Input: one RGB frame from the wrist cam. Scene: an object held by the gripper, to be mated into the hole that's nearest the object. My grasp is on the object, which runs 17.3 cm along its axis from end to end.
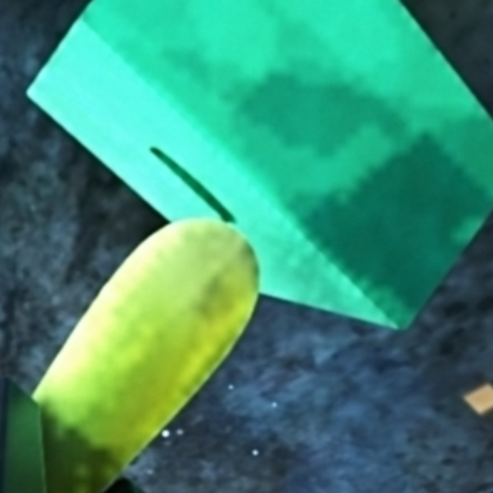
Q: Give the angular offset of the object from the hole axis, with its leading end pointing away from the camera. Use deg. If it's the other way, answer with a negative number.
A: +6

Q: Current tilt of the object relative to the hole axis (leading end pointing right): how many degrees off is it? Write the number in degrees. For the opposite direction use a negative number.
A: 0

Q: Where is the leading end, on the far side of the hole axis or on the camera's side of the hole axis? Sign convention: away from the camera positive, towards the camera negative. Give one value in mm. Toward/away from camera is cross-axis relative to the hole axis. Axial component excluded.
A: -17.2

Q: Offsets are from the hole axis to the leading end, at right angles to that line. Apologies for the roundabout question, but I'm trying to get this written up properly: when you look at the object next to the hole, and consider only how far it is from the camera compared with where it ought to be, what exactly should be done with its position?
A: Move it farther from the camera
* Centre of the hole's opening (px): (196, 186)
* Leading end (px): (236, 234)
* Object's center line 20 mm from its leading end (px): (161, 336)
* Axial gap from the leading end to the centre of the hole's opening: 8.1 mm
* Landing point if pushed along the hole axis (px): (267, 193)
